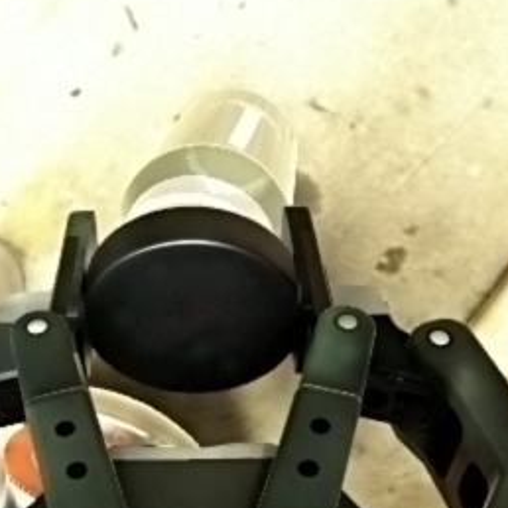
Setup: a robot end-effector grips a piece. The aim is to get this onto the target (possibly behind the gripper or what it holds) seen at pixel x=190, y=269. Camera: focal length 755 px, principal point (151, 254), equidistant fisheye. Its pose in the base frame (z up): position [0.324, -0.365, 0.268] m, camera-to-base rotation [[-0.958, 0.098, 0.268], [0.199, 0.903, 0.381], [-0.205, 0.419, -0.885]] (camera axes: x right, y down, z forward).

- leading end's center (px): (193, 290)
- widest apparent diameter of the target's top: 166 px
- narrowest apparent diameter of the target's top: 146 px
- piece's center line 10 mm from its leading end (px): (192, 321)
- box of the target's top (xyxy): [110, 192, 272, 340]
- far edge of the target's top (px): (167, 335)
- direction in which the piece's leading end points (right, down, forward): [0.06, -0.66, 0.75]
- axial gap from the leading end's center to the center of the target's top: 10 mm
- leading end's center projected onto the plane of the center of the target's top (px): (199, 272)
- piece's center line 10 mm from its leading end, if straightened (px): (186, 311)
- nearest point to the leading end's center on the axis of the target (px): (183, 287)
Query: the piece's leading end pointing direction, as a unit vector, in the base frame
[0.08, -0.29, -0.95]
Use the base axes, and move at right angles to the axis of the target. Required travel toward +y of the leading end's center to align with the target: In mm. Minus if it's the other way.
-1
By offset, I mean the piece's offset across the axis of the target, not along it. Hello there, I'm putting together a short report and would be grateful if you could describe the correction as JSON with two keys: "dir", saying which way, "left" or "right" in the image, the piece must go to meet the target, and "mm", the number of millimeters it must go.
{"dir": "left", "mm": 2}
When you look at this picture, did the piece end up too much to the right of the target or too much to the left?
right
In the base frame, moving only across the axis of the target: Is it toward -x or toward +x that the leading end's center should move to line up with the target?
+x
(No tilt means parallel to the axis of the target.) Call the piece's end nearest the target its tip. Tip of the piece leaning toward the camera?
Yes
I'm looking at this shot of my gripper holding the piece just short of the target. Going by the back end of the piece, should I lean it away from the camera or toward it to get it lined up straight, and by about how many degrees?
Toward the camera, 13°
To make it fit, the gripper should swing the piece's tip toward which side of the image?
Right
